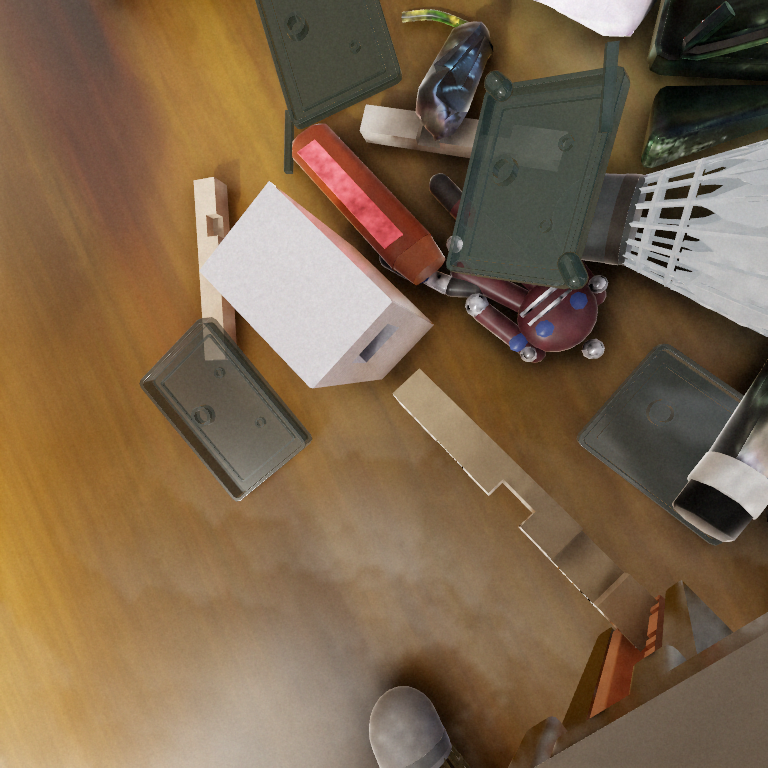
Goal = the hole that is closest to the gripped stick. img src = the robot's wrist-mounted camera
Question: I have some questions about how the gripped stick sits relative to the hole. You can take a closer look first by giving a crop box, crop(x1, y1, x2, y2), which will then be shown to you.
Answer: crop(270, 270, 500, 500)
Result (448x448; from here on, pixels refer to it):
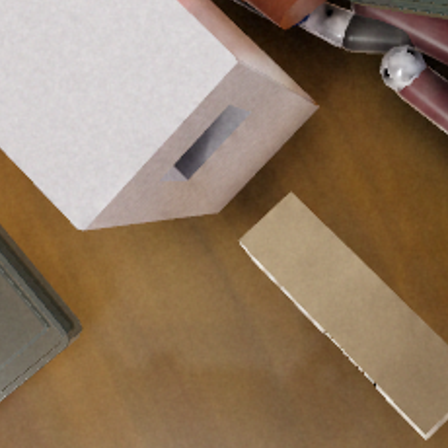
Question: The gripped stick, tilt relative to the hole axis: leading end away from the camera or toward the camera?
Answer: Away
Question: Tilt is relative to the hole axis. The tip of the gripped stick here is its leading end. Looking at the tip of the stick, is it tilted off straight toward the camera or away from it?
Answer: Away
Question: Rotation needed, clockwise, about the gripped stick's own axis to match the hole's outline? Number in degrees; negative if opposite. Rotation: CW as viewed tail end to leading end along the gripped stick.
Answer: -15
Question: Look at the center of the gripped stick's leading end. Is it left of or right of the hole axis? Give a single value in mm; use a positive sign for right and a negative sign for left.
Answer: -1.7
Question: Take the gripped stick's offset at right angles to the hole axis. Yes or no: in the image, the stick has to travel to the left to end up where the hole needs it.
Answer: No
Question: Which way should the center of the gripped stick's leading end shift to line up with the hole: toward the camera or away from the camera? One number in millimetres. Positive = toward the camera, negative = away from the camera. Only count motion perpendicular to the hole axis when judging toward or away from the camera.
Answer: -6.1
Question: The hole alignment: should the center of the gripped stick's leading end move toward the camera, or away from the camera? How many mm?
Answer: Away, 6.1 mm
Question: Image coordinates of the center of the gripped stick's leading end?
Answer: (270, 226)
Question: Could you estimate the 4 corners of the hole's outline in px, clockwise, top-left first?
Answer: (229, 104), (251, 112), (188, 180), (159, 180)
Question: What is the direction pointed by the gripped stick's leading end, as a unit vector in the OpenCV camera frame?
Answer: [-0.65, -0.67, 0.36]
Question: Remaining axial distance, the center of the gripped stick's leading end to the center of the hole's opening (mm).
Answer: 15.1 mm
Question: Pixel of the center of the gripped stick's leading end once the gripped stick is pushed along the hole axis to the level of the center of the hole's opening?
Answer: (191, 146)
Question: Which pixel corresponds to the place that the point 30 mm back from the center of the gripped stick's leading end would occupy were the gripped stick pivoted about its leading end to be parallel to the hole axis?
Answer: (436, 393)
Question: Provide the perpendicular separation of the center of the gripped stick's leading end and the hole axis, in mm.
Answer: 6.3 mm
